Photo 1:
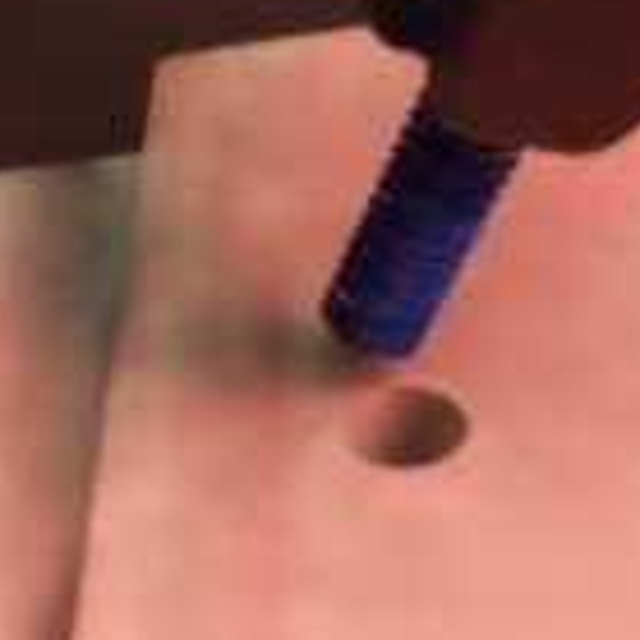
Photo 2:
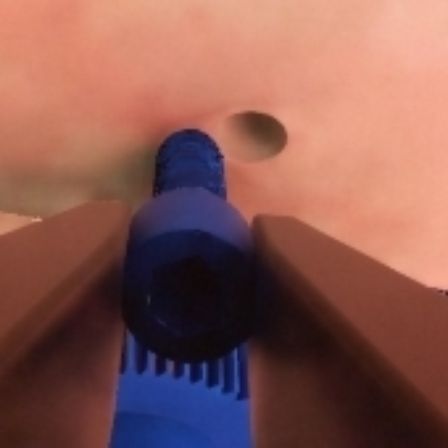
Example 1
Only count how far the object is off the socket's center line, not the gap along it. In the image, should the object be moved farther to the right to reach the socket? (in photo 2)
Yes
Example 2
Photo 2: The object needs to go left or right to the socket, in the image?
Right
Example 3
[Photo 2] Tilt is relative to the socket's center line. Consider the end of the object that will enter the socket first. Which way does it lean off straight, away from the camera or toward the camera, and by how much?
Away from the camera, 25°
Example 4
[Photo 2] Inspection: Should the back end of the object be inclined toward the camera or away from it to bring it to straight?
The back end should be inclined 25° away from the camera.
